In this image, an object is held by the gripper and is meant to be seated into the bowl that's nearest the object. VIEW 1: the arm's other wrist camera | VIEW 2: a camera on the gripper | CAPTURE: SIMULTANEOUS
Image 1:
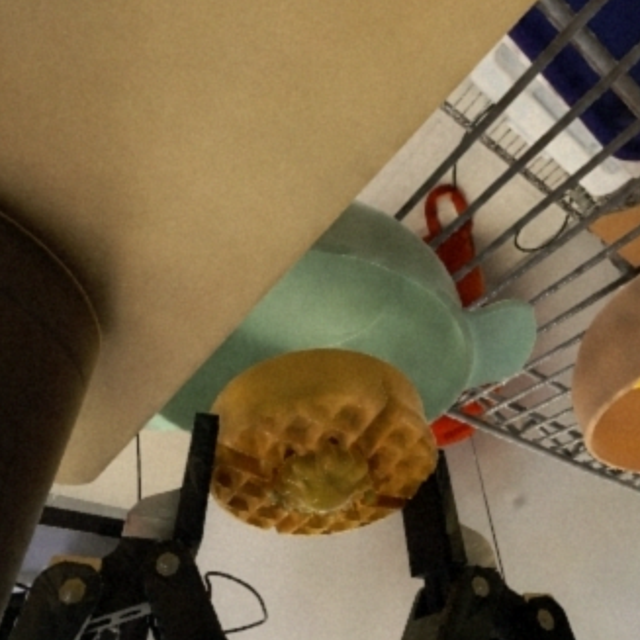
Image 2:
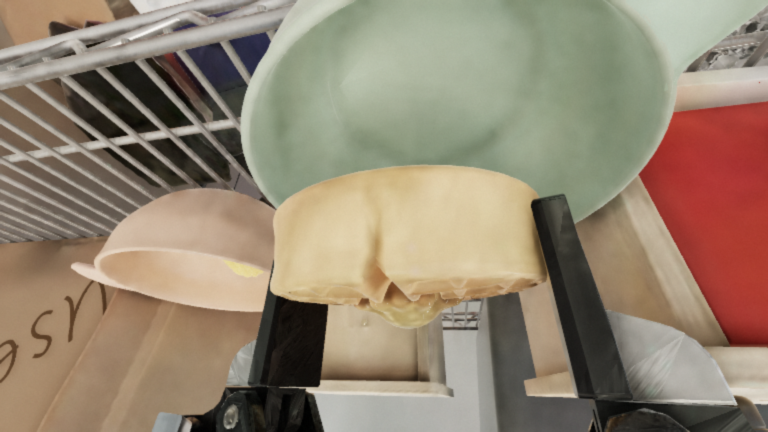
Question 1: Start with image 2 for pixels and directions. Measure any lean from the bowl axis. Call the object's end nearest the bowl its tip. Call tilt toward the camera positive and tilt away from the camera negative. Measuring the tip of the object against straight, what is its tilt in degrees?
+14°
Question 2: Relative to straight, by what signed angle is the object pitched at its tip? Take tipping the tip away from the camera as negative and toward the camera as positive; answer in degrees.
+14°
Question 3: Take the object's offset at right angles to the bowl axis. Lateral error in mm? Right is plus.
-10.4 mm
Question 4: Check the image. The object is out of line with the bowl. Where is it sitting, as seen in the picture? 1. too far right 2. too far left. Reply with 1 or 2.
2
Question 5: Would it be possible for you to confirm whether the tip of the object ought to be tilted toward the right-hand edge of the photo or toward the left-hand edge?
It ought to be tilted toward the right-hand edge.
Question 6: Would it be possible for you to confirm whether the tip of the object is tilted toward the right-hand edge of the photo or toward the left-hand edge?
It is tilted toward the left-hand edge.
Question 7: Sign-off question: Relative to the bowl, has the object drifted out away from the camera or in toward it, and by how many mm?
In toward the camera, 1.7 mm
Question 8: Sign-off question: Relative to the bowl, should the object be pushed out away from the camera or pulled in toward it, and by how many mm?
Out away from the camera, 1.7 mm
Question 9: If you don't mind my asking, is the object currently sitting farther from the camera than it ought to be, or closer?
closer
